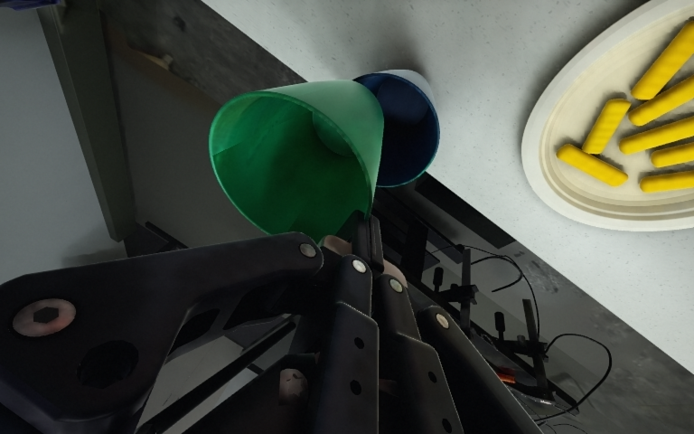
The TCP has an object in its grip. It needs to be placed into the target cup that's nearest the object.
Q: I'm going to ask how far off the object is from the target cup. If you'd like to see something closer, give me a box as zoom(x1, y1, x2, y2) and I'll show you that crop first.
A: zoom(180, 0, 510, 330)
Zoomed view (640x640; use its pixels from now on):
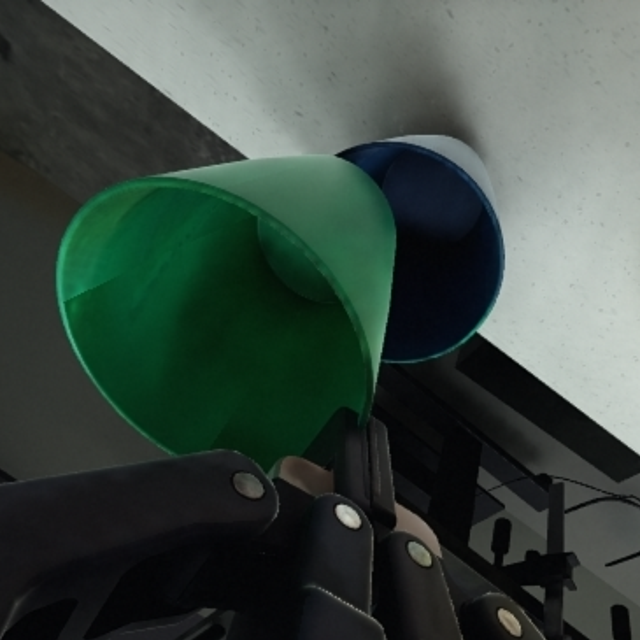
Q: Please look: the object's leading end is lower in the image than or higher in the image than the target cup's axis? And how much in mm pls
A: higher, 9.1 mm
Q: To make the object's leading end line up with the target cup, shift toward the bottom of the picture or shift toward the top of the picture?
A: down
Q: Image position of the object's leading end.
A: (323, 235)
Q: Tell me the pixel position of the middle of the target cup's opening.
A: (385, 267)
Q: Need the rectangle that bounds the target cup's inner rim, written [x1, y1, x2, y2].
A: [286, 147, 499, 360]
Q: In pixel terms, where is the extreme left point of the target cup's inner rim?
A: (286, 252)
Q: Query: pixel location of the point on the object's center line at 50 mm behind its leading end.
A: (264, 298)
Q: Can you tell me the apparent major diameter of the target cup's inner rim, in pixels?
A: 220 px
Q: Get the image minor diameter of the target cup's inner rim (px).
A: 205 px
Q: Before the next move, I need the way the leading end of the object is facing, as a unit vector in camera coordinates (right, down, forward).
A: [0.32, -0.61, 0.72]
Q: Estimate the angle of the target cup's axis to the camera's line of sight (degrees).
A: 27°
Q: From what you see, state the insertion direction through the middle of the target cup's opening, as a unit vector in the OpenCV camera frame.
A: [0.35, -0.61, 0.71]
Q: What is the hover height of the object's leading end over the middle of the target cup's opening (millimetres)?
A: 1.9 mm
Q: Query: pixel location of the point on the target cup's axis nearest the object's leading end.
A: (384, 269)
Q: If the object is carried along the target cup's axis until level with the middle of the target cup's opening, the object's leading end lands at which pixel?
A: (325, 233)
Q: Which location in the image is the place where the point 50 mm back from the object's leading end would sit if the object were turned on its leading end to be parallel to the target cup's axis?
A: (260, 298)
